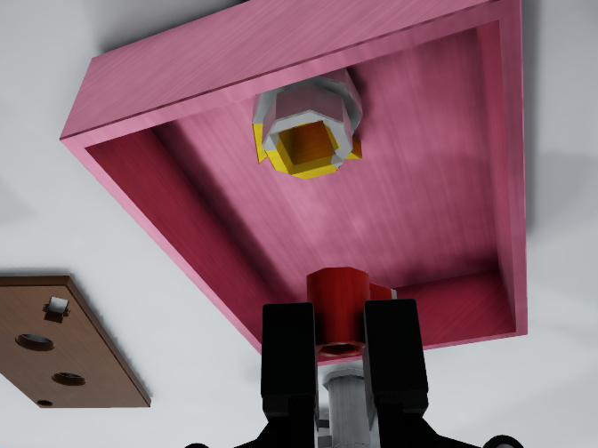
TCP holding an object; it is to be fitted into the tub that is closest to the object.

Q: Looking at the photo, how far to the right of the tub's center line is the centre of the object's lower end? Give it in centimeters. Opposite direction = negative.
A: 0.07

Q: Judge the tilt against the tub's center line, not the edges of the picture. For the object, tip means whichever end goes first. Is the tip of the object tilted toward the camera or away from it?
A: toward

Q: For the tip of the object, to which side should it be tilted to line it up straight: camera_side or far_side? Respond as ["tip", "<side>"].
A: ["tip", "far_side"]

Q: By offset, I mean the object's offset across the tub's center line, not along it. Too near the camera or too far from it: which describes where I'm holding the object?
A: Too near the camera.

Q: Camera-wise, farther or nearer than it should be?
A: Nearer
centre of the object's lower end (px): (353,282)
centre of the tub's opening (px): (348,260)
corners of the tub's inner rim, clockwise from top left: (81,147), (500,17), (517,332), (281,368)
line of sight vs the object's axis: 70.2°
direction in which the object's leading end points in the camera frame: [-0.02, -0.92, 0.39]
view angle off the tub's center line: 54.1°
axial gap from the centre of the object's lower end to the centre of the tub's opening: 0.90 cm
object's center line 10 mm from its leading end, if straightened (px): (356,325)
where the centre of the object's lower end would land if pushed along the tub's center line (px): (351,247)
